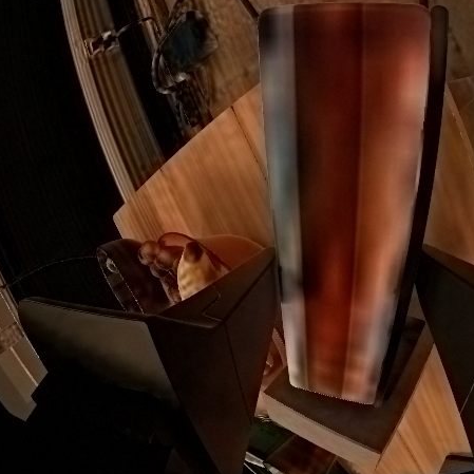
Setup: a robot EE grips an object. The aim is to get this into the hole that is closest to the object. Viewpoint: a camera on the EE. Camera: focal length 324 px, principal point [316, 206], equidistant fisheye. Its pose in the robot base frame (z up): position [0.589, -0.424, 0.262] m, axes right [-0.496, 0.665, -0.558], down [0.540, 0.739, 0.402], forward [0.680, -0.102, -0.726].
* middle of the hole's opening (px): [371, 343]
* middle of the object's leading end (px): [349, 352]
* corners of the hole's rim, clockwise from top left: [358, 298], [426, 321], [387, 401], [306, 365]
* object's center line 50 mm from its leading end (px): [357, 273]
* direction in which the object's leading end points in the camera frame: [0.01, 0.88, 0.48]
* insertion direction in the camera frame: [0.04, 0.89, 0.46]
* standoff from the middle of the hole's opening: 7.7 mm
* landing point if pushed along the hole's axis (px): [349, 361]
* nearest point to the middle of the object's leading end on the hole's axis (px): [372, 334]
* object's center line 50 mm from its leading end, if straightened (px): [353, 272]
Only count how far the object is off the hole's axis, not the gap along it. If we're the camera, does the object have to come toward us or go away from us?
away from us
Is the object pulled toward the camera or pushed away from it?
pulled
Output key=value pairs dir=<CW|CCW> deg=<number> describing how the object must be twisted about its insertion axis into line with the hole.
dir=CW deg=14.0
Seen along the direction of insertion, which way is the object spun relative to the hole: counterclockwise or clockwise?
It's spun counterclockwise.
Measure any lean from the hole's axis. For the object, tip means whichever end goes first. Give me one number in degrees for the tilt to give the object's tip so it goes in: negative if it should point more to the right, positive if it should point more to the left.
-1.7°
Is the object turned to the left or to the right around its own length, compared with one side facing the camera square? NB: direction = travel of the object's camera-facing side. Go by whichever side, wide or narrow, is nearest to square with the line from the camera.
left
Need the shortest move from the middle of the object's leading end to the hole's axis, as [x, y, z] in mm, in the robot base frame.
[-2.5, 3.0, -15.6]
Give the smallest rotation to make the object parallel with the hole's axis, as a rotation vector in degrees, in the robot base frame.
[0, 0, 2]
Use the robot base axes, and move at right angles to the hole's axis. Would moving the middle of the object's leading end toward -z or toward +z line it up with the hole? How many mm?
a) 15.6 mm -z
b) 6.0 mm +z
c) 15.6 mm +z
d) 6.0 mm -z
a
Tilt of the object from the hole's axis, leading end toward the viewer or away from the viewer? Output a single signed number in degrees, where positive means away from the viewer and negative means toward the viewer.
0.8
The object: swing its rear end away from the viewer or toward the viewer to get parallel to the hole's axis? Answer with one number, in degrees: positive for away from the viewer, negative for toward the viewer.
0.8
